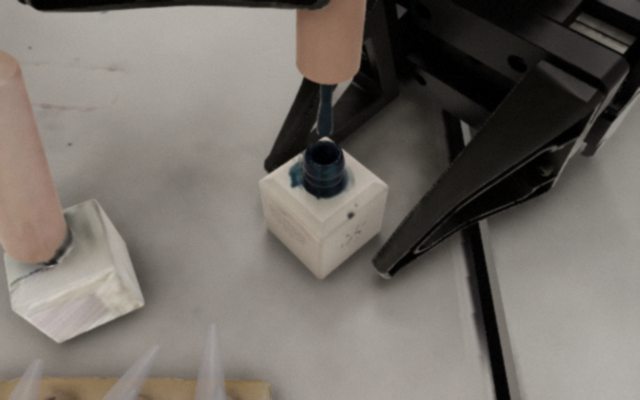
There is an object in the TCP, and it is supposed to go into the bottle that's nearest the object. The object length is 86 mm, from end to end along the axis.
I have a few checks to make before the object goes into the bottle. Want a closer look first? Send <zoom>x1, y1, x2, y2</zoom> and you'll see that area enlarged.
<zoom>250, 30, 380, 160</zoom>
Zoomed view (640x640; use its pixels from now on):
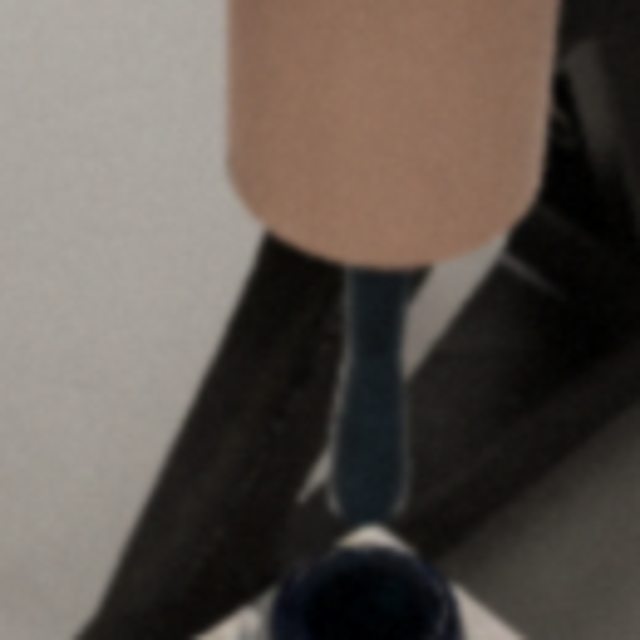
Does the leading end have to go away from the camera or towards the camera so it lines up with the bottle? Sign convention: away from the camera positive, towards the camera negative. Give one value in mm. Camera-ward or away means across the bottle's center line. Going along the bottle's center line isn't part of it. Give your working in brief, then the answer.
Leading end at (366, 511), bottle at (364, 607)
Gap along the axis ≈ 4.1 mm
Pushed straight in, it lands at (365, 559)
Its miss has a component of 48.2 px away from the camera
Scale that way ≈ 12.66 px/mm
Offset = 48.2 / 12.66 = 3.8 mm
Final answer: -3.8
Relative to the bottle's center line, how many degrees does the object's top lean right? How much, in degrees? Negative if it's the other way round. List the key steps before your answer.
Leading end at (366, 511)
30 mm back along its center line: (388, 78)
If it were straight, that would be at (372, 72)
The difference has a component of 15.8 px right
At about 21.03 px/mm, that's 15.8 / 21.03 = 0.8 mm
Its top leans asin(0.8 / 30) = 2° that way, so its leading end points left
Final answer: 2
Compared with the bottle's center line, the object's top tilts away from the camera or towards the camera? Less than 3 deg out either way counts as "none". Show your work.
If it were straight, the object would be seen about 44° from end-on
It's seen about 43° from end-on
Its top leans 44 - 43 = 1° towards the camera, so its leading end points away from the camera
Final answer: none
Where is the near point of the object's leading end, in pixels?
(365, 540)
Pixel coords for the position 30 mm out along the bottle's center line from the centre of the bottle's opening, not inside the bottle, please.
(371, 194)
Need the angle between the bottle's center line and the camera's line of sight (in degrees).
41 deg
